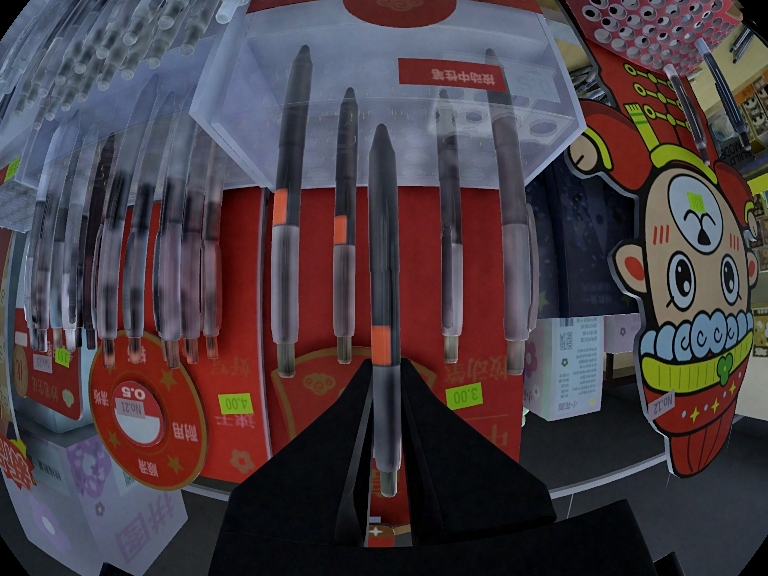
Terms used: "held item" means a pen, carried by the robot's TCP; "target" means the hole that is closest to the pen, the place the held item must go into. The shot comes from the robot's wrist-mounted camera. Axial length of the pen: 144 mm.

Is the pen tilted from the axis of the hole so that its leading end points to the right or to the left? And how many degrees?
1° left
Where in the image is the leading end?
(381, 125)
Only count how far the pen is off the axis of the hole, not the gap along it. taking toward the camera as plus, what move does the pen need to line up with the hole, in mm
+2.2 mm
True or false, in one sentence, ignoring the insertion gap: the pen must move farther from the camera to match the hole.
False, it must not move farther from the camera.
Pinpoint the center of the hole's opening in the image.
(379, 117)
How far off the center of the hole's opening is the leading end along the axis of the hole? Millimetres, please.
2.3 mm
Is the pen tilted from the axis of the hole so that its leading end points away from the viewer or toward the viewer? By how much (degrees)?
3° toward
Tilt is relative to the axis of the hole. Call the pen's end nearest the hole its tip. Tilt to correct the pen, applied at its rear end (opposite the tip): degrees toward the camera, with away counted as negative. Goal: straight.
3°
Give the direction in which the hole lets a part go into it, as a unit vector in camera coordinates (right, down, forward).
[-0.01, -1.00, 0.10]
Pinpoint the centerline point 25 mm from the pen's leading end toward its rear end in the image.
(382, 182)
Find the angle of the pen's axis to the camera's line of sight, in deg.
57
